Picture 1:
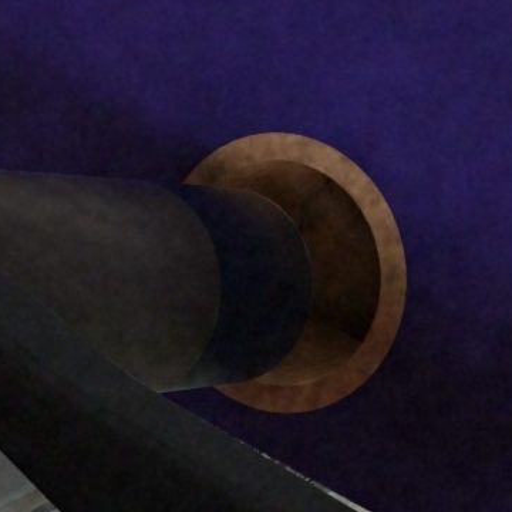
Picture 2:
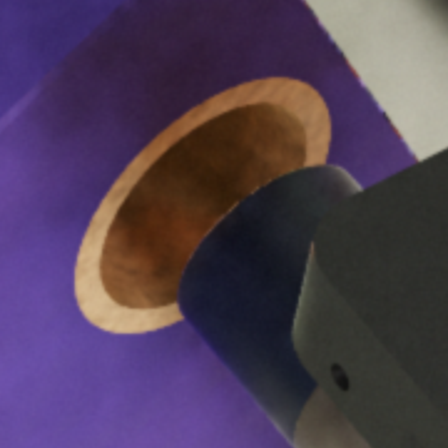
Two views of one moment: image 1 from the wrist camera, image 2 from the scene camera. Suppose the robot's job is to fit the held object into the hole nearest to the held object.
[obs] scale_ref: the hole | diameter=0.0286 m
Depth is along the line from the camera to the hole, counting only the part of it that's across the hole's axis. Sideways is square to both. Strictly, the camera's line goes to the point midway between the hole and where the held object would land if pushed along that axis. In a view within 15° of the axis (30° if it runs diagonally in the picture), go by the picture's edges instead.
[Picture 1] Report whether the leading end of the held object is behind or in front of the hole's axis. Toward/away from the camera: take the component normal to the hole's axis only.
behind
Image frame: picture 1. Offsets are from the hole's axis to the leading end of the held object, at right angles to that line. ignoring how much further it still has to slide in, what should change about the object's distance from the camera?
make it closer
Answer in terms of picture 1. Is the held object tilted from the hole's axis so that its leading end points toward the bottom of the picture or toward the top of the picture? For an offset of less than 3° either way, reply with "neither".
down
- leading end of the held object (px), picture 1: [228, 284]
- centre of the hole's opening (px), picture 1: [276, 272]
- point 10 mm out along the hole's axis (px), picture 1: [238, 280]
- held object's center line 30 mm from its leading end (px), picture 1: [87, 288]
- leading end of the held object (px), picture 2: [264, 243]
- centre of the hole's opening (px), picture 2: [204, 207]
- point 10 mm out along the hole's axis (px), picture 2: [260, 263]
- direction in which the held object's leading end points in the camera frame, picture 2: [-0.60, -0.70, 0.38]
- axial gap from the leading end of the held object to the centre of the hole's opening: 7.1 mm
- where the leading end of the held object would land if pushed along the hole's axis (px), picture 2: [224, 203]
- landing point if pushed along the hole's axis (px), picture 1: [256, 279]
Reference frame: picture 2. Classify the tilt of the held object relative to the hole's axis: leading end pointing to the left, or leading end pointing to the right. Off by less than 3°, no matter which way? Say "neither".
right
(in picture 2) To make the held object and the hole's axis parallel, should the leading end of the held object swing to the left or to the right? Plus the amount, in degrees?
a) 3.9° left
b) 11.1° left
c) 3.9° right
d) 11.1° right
a
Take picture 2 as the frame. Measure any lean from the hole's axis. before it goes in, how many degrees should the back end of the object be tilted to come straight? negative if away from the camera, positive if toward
+2.9°
